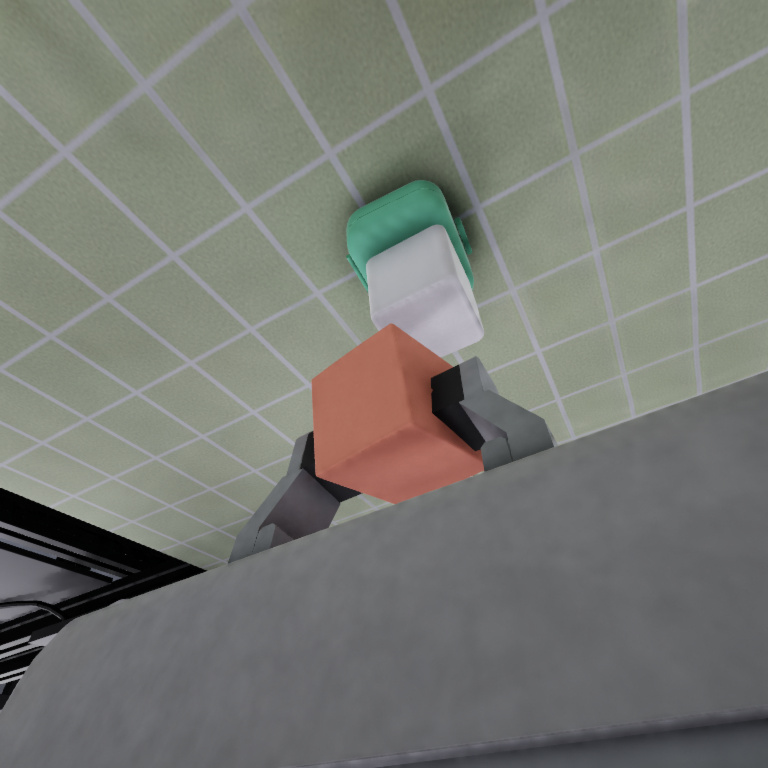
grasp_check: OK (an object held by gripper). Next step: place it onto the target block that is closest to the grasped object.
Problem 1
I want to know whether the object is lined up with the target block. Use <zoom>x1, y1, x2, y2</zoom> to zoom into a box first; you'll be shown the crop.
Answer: <zoom>230, 190, 570, 530</zoom>
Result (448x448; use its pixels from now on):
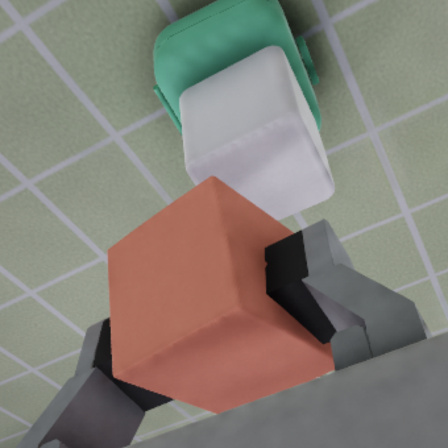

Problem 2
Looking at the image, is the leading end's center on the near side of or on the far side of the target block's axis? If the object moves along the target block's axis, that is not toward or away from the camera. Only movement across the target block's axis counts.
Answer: Near side

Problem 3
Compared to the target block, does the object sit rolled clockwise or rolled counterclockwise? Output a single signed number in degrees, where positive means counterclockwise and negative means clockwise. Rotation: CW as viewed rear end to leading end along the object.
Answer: 16

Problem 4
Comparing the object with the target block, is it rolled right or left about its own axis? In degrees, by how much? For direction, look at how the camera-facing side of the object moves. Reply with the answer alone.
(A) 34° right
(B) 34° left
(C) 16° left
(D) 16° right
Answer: C

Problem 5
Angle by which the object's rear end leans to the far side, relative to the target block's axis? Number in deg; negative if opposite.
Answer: 5

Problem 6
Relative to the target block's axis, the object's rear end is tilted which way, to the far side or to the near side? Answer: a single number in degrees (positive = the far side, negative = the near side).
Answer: 5

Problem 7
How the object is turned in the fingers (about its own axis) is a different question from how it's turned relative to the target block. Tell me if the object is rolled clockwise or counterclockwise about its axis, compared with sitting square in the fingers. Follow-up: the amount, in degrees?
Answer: Counterclockwise, 12°

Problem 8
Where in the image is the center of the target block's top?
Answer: [261, 182]

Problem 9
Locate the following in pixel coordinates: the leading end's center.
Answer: [208, 245]

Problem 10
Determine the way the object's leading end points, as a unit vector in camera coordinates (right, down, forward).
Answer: [-0.10, -0.78, 0.62]

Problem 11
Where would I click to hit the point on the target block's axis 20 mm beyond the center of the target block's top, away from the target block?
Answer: [273, 234]

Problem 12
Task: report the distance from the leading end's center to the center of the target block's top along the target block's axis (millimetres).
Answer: 22.5 mm

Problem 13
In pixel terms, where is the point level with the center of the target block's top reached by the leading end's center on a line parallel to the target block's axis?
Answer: [201, 185]
